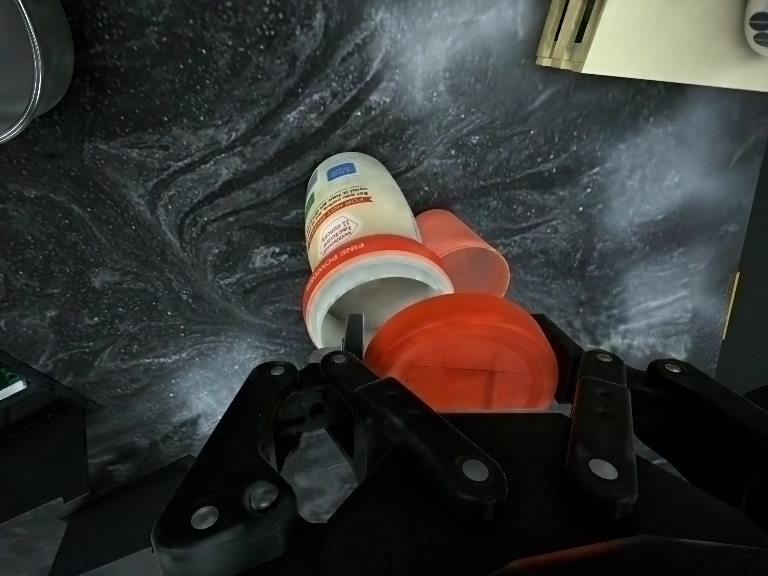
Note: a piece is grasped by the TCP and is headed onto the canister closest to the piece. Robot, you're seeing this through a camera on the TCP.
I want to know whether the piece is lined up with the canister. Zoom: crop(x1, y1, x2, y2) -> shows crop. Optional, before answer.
crop(210, 166, 620, 576)
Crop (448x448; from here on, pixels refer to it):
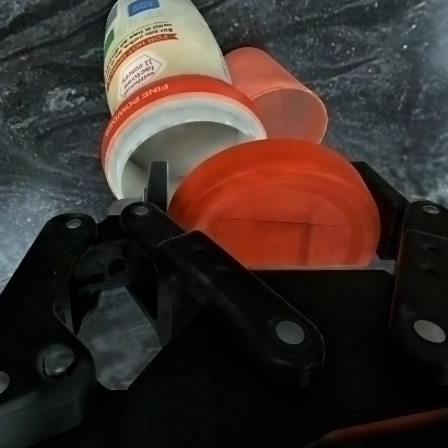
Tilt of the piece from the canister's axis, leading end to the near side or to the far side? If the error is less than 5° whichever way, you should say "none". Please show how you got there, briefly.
If it were straight, the piece would be seen about 53° from end-on
It's seen about 45° from end-on
Its rear end leans 53 - 45 = 8° to the near side, so its leading end points to the far side
Final answer: Far side
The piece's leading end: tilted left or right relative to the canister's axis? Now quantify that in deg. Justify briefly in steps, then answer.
Leading end at (266, 223)
10 mm back along its center line: (271, 243)
If it were straight, that would be at (275, 244)
The difference has a component of 3.4 px left
At about 2.88 px/mm, that's 3.4 / 2.88 = 1.2 mm
Its rear end leans asin(1.2 / 10) = 7° that way, so its leading end points right
Final answer: Right, 7°
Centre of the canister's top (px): (193, 180)
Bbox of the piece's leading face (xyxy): [166, 137, 368, 288]
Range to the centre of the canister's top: 17.0 cm
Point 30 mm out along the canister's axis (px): (207, 235)
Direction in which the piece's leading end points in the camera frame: [-0.03, -0.52, 0.86]
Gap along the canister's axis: 30.6 mm
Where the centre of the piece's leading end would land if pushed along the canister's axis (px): (242, 168)
